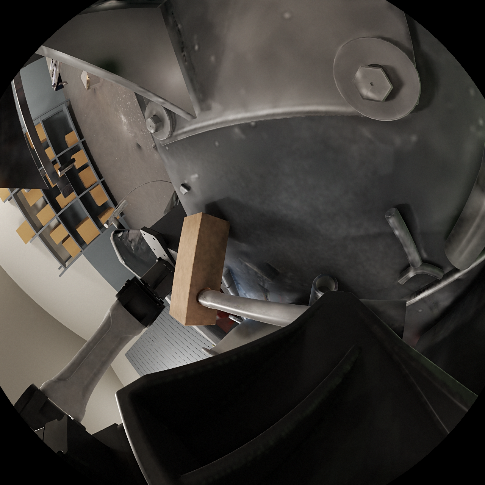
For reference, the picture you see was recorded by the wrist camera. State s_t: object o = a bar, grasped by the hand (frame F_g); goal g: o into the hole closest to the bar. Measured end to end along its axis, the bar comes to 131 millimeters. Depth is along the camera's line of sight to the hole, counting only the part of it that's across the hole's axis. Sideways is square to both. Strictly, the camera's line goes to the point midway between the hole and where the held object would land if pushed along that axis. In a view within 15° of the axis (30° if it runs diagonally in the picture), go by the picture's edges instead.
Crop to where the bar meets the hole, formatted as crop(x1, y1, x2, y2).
crop(170, 250, 270, 350)
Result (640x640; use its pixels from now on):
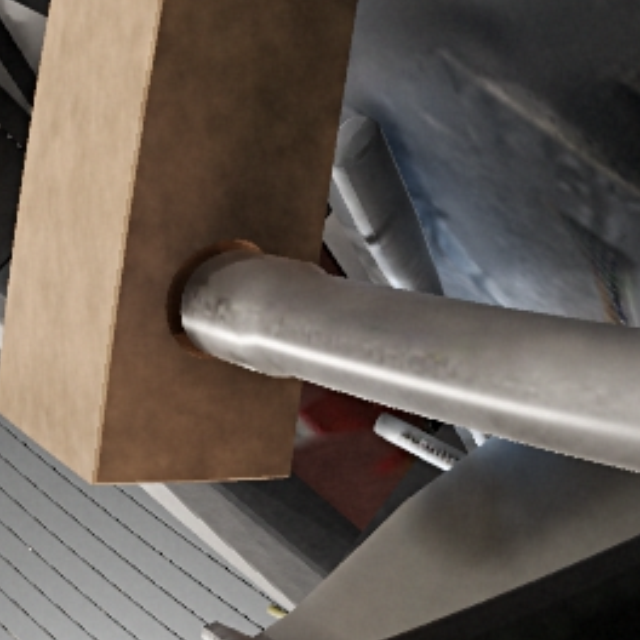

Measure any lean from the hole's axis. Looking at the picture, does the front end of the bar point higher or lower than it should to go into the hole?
lower

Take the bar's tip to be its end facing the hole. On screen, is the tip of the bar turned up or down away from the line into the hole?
down

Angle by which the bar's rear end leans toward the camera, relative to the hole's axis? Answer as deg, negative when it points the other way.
2.8

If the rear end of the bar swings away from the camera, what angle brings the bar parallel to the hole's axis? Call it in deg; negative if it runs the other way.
2.8

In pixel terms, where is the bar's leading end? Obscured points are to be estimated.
(230, 301)

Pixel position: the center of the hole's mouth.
(221, 297)

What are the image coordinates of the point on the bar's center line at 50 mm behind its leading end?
(513, 366)

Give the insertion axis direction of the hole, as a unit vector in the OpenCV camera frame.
[-0.67, 0.02, 0.74]

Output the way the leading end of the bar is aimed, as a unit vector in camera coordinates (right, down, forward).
[-0.66, 0.10, 0.74]

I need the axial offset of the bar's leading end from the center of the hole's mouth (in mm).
2.1 mm

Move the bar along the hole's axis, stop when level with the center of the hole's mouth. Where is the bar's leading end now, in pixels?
(221, 298)

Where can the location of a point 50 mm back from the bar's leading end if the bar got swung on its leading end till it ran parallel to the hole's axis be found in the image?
(519, 406)
